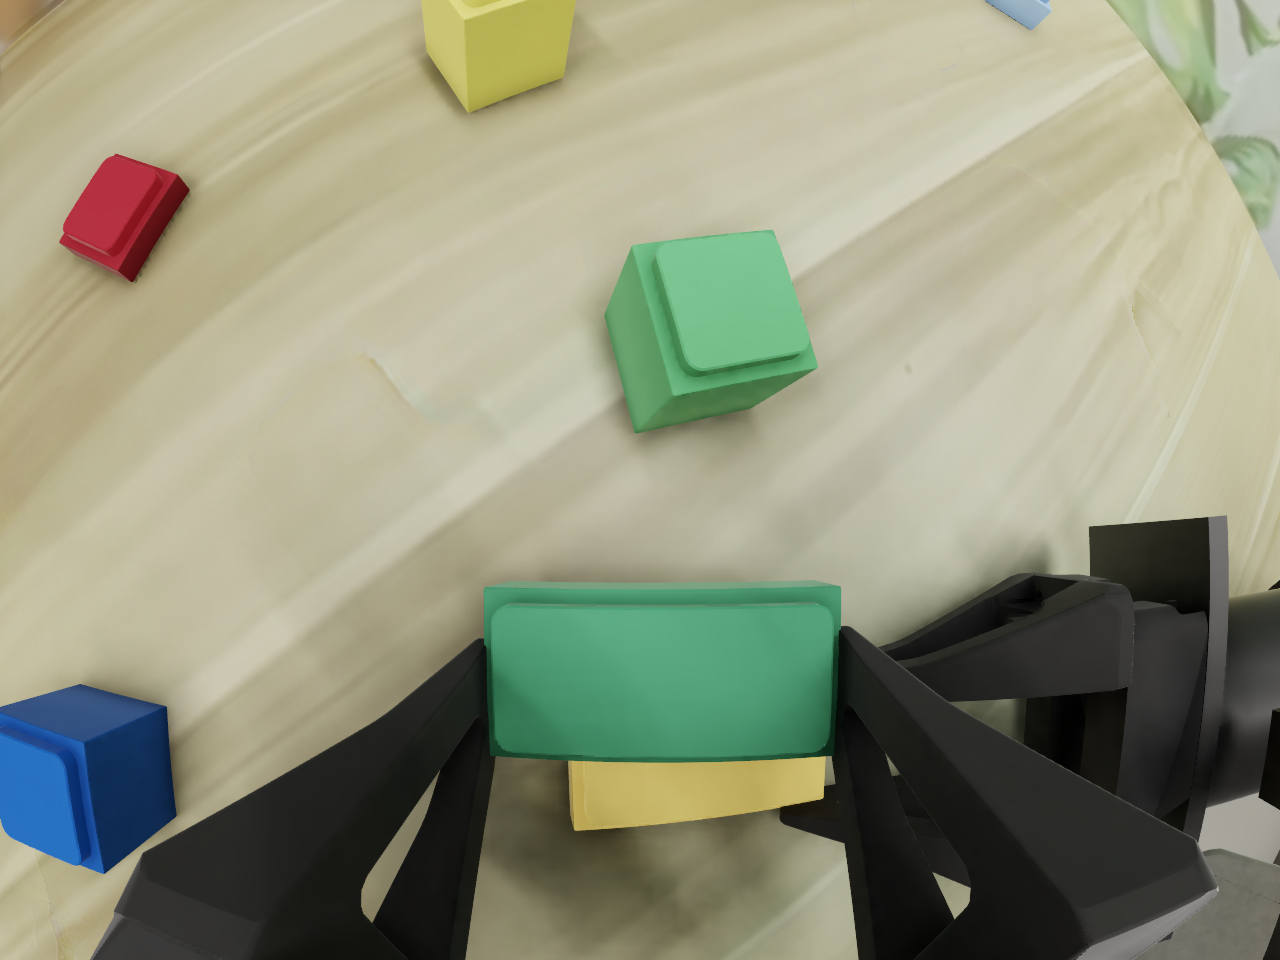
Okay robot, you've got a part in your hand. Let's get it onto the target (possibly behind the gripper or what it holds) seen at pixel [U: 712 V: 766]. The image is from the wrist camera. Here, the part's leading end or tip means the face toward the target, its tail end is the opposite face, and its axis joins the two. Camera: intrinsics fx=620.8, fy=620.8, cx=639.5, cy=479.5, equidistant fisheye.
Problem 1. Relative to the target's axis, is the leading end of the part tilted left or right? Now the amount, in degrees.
13.3° right

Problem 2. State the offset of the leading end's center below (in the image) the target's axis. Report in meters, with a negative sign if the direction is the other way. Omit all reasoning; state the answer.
-0.0278

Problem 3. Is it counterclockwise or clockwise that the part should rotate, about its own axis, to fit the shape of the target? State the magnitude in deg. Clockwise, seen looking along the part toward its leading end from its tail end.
0.5° counterclockwise

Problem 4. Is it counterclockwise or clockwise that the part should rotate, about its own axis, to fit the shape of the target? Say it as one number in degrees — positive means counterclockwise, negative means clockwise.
+0.5

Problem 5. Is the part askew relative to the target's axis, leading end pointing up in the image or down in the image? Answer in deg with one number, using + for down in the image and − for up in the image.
-0.7
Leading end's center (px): (662, 659)
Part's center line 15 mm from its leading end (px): (662, 674)
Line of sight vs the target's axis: 26.7°
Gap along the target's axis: 0.0084 m
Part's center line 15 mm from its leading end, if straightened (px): (681, 672)
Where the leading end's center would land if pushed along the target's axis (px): (653, 652)
